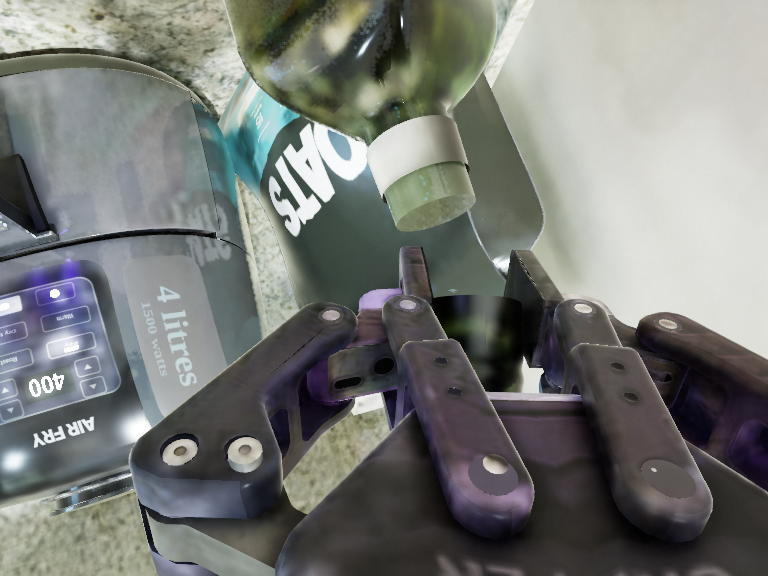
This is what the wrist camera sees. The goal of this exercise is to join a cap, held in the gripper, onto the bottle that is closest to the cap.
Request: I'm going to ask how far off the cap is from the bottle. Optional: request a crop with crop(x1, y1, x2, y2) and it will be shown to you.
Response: crop(300, 110, 550, 360)
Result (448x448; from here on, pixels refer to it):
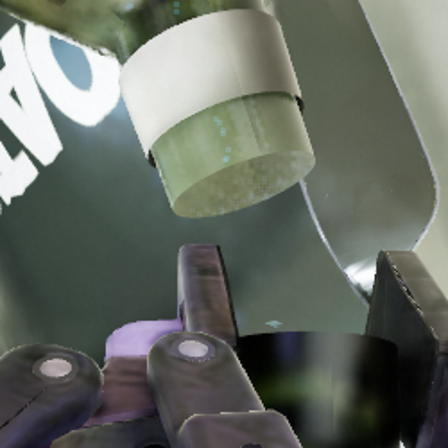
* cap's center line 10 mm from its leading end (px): [304, 408]
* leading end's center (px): [304, 349]
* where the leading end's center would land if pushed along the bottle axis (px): [243, 176]
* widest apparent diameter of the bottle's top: 152 px
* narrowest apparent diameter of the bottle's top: 45 px
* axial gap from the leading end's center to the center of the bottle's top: 32 mm
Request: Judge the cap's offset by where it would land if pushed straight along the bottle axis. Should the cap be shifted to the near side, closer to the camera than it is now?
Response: No
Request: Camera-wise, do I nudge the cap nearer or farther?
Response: farther
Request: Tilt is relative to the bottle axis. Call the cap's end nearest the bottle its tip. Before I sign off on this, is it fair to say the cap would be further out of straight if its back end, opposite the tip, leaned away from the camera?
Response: No
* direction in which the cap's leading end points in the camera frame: [0.03, -0.98, 0.22]
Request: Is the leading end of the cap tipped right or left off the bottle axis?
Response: right
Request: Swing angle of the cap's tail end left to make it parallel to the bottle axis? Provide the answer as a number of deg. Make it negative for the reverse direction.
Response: -18
